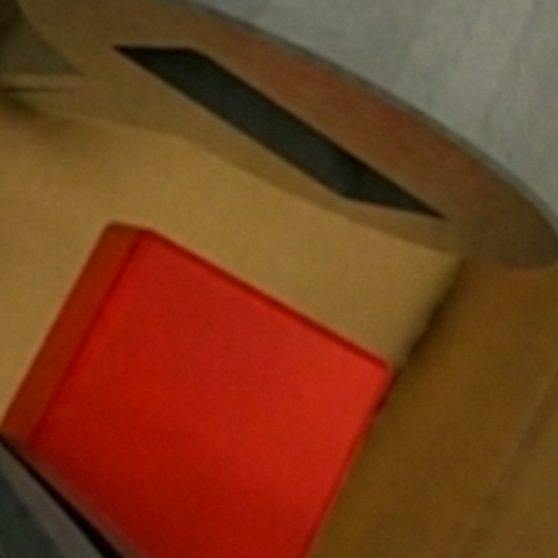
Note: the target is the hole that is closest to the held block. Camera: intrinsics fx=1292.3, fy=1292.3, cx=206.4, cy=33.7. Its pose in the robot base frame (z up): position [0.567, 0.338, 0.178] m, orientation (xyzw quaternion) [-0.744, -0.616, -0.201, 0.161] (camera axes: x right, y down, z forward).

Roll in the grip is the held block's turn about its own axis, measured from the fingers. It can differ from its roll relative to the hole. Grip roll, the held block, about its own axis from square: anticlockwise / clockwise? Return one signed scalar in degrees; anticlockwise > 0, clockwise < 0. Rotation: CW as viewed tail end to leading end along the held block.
12
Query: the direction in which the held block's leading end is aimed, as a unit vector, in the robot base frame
[-0.75, 0.67, 0.03]
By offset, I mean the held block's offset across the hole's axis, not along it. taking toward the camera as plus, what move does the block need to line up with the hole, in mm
+6.4 mm
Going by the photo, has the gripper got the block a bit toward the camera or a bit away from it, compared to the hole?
A bit away from the camera, 6.4 mm.
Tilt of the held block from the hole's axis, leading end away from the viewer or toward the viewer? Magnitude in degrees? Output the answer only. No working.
Toward, 1 degree
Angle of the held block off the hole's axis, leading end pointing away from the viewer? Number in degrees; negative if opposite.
-1
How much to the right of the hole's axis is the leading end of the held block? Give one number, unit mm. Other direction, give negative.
4.2
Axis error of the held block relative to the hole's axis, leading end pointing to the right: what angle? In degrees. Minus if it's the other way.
1
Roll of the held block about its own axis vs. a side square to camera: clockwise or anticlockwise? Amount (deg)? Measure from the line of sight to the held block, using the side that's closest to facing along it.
Clockwise, 21 degrees
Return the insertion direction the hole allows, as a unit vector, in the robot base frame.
[-0.75, 0.66, 0.00]
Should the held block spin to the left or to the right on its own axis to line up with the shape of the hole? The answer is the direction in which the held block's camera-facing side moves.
Right
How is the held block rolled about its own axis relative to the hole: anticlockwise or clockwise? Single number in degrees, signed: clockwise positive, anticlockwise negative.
-12
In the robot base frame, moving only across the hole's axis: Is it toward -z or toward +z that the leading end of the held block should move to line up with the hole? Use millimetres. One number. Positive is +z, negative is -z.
3.1
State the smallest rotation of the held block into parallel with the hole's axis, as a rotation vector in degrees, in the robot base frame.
[-1, -1, 0]
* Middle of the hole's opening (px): (278, 132)
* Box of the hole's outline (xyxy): [106, 45, 452, 221]
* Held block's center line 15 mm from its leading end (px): (179, 430)
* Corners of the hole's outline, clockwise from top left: (106, 45), (196, 47), (452, 221), (343, 199)
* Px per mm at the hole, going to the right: 10.4
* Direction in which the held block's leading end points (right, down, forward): [0.46, -0.86, 0.23]
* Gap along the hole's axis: 14.1 mm
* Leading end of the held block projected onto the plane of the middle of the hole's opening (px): (311, 163)
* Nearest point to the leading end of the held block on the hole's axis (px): (213, 263)
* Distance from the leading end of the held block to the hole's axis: 7.6 mm
